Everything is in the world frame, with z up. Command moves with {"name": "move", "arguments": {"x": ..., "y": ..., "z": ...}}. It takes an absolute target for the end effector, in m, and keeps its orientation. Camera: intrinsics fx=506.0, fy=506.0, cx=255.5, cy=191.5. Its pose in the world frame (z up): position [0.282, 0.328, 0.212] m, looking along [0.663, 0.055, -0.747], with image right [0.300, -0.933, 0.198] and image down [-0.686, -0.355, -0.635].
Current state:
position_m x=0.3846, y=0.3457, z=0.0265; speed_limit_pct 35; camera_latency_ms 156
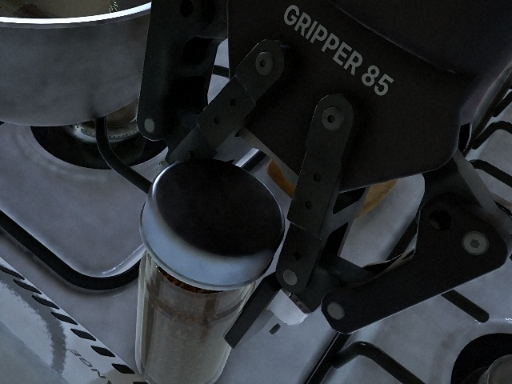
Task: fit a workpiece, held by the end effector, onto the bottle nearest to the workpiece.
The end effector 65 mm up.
{"name": "move", "arguments": {"x": 0.3846, "y": 0.3457, "z": 0.0915}}
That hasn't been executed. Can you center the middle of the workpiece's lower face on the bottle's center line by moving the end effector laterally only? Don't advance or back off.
{"name": "move", "arguments": {"x": 0.3849, "y": 0.3461, "z": 0.0265}}
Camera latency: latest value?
156 ms
